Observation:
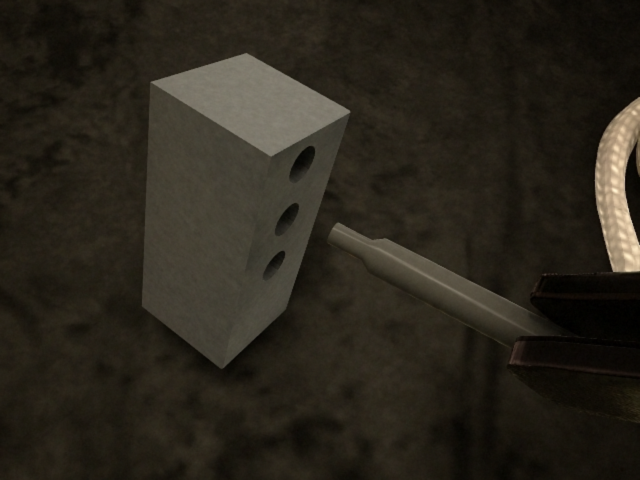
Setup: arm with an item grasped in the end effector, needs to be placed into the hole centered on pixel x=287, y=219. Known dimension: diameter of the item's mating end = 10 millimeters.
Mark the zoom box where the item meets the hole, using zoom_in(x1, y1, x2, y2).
zoom_in(230, 120, 450, 340)
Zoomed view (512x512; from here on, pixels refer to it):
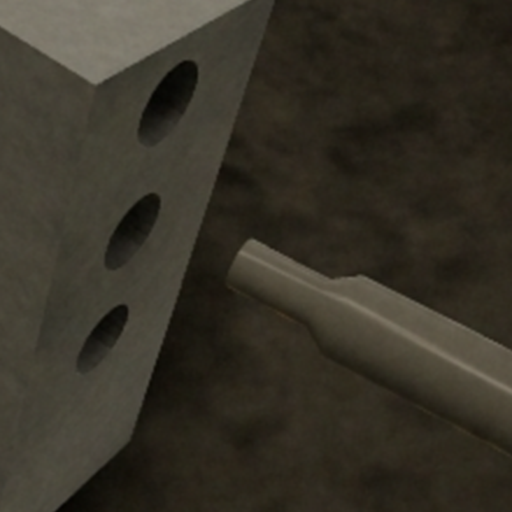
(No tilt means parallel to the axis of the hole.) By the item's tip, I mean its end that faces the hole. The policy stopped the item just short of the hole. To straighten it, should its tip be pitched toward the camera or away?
Its tip should be pitched away from the camera.
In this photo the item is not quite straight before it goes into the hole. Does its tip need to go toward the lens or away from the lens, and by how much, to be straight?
Away from the lens, 3°
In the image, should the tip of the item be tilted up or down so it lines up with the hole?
up
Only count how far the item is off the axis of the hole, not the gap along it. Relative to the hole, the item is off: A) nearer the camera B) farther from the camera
A
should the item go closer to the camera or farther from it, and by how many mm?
farther from the camera, 7.1 mm
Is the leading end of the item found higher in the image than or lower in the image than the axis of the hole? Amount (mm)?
Higher, 3.8 mm
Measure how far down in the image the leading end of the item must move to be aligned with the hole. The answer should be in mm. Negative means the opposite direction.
3.8
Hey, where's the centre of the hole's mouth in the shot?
[132, 232]
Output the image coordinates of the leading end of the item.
[239, 262]
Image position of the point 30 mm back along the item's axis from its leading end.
[482, 389]
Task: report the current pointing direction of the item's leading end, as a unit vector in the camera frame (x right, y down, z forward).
[-0.86, -0.45, 0.23]
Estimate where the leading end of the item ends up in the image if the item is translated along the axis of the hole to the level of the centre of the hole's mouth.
[132, 193]
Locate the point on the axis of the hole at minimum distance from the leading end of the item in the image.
[234, 298]
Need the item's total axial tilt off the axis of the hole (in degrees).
6°
